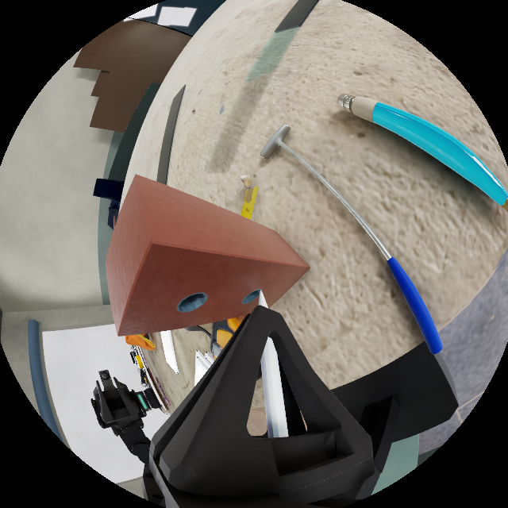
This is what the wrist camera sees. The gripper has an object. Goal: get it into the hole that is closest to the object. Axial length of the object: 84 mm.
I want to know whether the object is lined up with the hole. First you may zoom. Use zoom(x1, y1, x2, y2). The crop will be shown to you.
zoom(190, 240, 290, 340)
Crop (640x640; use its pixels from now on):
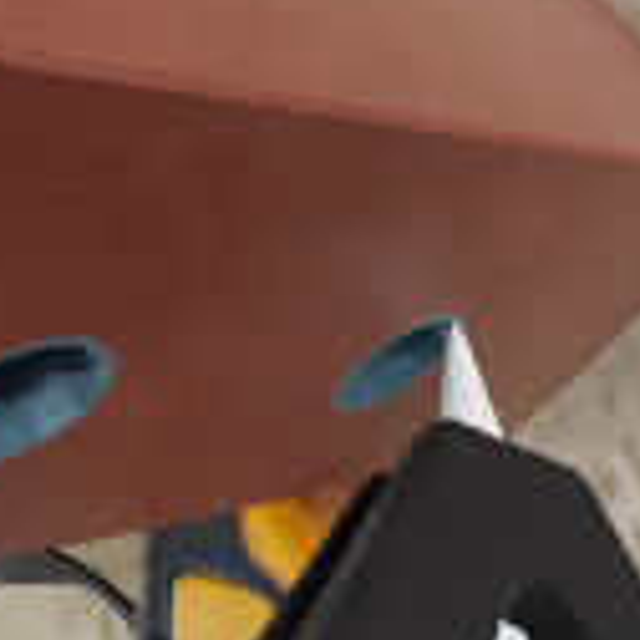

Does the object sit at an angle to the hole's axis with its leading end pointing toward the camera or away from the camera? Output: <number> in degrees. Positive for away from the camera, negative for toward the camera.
+24

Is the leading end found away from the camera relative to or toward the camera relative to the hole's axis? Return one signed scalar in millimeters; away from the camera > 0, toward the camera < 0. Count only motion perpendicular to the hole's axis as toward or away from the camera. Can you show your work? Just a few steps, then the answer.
Leading end at (455, 327), hole at (399, 364)
Gap along the axis ≈ 1.3 mm
Pushed straight in, it lands at (447, 316)
Its miss has a component of 11.0 px toward the camera
Scale that way ≈ 3.54 px/mm
Offset = 11.0 / 3.54 = 3.1 mm
Final answer: -3.1

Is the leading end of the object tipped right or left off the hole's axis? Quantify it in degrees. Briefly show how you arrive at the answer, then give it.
Leading end at (455, 327)
10 mm back along its center line: (466, 419)
If it were straight, that would be at (521, 415)
The difference has a component of 46.7 px left
At about 11.83 px/mm, that's 46.7 / 11.83 = 3.9 mm
Its tail end leans asin(3.9 / 10) = 23° that way, so its leading end points right
Final answer: right, 23 degrees

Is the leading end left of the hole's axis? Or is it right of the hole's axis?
right

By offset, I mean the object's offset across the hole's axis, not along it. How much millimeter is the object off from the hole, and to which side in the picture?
6.0 mm to the right

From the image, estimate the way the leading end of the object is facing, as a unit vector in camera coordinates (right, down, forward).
[-0.07, -0.63, 0.77]

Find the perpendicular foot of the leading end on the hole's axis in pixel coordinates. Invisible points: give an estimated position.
(407, 375)
